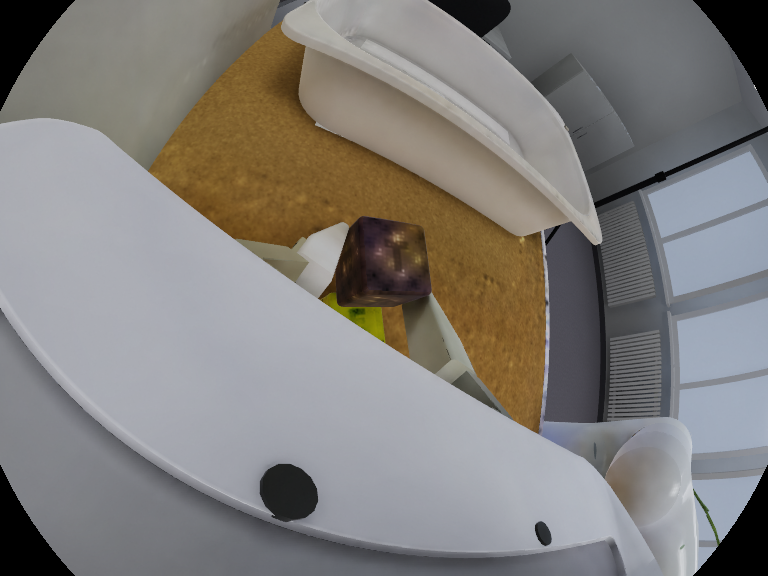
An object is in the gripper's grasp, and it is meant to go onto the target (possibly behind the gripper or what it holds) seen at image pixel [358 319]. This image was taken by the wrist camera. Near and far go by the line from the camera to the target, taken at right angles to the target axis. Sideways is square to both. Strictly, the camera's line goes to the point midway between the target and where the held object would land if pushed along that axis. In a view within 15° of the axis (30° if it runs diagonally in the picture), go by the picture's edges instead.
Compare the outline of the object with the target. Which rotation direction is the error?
Clockwise
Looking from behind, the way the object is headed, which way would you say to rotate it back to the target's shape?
Counterclockwise.
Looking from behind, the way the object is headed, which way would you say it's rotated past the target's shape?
Clockwise.
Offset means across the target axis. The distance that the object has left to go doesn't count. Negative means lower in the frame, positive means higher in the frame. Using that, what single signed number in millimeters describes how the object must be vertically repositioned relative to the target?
-22.3 mm
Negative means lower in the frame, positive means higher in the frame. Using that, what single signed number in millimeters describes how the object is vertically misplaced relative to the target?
+22.3 mm
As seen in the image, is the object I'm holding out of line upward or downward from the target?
upward
